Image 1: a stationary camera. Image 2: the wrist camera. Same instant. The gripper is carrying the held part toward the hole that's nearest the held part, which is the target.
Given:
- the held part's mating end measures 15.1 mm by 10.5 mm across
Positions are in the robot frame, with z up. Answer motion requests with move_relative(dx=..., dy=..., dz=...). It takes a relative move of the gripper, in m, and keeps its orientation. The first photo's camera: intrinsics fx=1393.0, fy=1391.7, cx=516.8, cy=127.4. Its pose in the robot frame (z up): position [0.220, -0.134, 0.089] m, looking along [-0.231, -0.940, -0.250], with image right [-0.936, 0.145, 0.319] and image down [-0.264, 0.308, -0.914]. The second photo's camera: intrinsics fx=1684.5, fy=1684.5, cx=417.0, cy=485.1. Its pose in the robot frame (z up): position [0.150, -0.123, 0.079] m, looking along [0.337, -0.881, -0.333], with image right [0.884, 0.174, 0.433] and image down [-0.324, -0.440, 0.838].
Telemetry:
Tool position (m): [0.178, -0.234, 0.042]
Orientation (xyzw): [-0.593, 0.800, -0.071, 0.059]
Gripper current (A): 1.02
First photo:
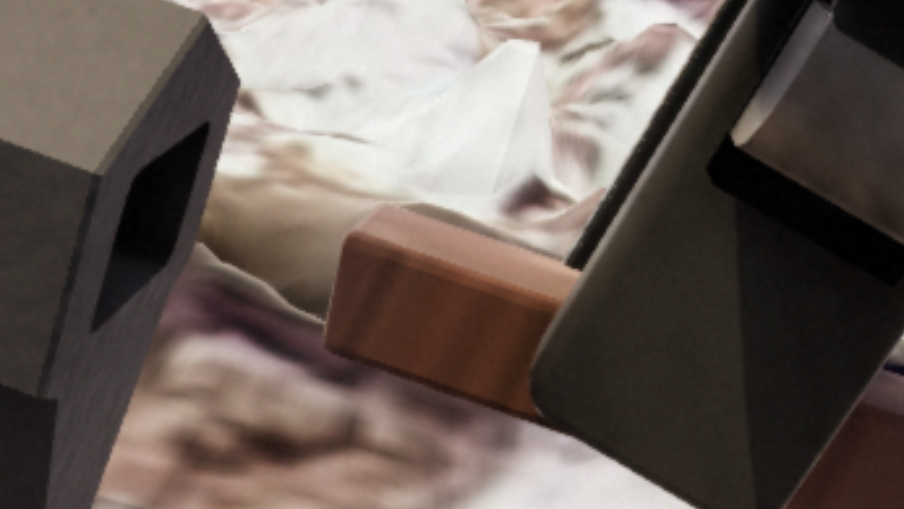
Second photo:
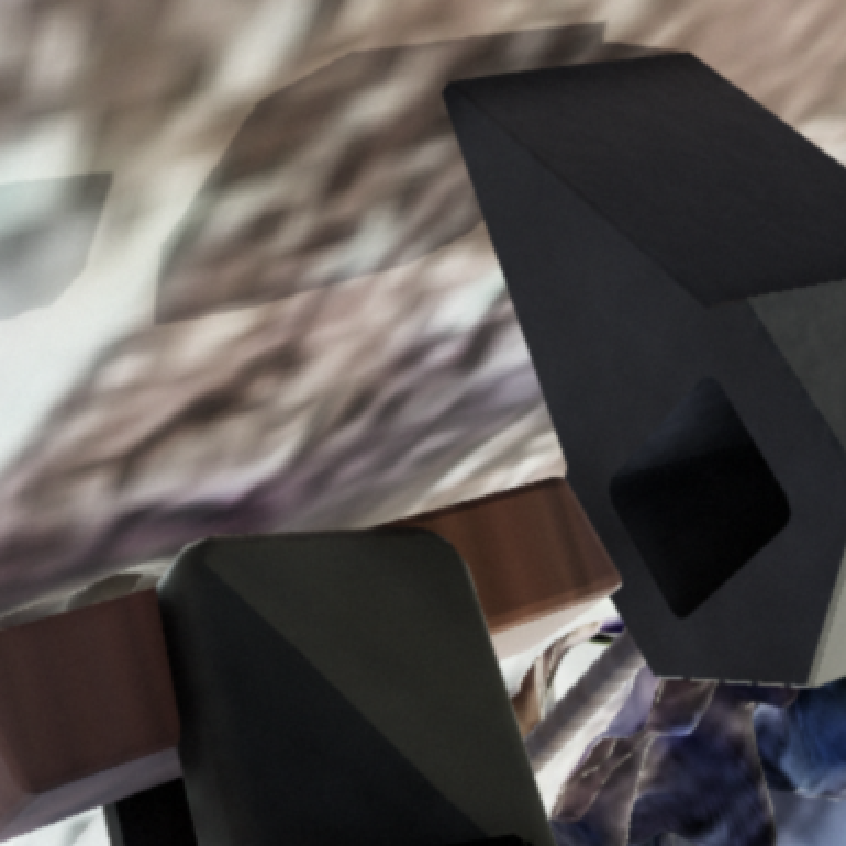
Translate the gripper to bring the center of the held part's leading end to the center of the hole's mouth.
move_relative(dx=0.016, dy=-0.004, dz=-0.002)
